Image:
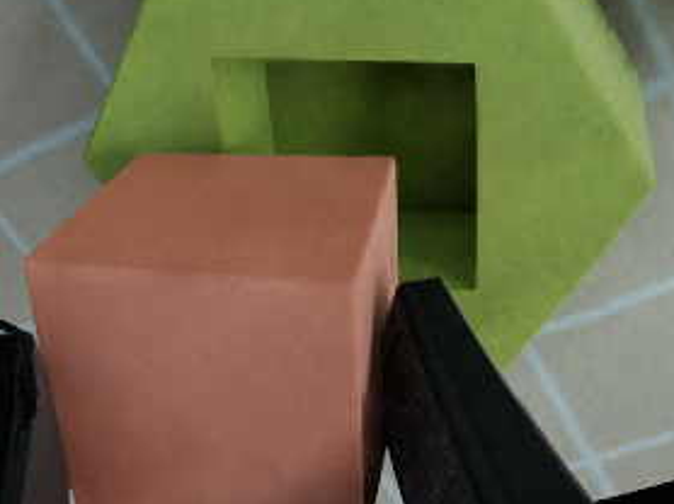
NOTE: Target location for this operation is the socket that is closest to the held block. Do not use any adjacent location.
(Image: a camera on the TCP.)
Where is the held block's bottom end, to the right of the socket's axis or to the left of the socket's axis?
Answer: Left
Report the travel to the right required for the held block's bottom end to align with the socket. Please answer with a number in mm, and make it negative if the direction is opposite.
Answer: +3.8
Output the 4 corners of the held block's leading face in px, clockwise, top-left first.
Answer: (139, 150), (395, 153), (401, 382), (167, 367)
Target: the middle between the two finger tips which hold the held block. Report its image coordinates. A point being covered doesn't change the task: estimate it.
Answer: (217, 346)
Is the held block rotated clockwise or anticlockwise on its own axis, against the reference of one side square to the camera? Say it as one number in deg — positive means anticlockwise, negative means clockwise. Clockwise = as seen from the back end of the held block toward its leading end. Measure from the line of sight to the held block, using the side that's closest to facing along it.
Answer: +28
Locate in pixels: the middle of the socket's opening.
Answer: (347, 179)
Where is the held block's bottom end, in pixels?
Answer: (272, 271)
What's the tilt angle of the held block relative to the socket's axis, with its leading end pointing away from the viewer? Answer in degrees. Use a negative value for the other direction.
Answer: +10
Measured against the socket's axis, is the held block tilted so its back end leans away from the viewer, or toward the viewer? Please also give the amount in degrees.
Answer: Toward, 10 deg
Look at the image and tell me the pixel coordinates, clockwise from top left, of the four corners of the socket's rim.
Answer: (210, 56), (475, 61), (476, 291), (240, 273)
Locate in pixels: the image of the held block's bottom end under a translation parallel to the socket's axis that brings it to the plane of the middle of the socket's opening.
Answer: (290, 236)
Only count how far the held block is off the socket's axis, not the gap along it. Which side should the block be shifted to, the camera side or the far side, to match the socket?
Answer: The camera side, 13.2 mm.
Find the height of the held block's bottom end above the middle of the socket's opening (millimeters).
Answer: 8.9 mm
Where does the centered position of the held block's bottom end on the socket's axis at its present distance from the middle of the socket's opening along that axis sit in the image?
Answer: (332, 213)
